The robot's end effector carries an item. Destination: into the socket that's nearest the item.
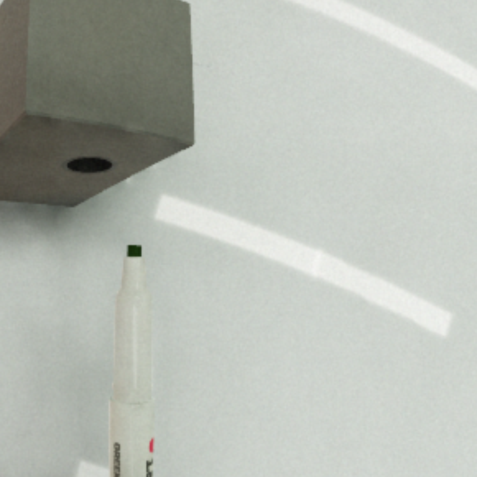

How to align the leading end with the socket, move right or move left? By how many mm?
Left, 9.7 mm
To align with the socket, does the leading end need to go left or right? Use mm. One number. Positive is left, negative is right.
9.7
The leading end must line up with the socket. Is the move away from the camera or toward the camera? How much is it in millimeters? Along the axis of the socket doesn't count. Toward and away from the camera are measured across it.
Away, 17.5 mm
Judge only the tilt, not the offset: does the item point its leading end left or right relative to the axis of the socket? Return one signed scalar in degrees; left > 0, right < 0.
-1
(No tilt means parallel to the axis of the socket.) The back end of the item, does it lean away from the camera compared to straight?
Yes
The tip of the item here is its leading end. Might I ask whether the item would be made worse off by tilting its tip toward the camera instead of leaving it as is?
Yes
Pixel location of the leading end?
[134, 245]
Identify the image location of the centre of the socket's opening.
[89, 165]
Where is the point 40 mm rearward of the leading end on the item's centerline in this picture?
[131, 431]
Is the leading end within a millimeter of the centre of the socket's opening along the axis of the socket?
No
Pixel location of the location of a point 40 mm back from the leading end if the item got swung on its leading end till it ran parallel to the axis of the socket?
[135, 438]
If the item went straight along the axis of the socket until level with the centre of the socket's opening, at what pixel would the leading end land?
[133, 138]
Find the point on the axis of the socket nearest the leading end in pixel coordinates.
[89, 260]
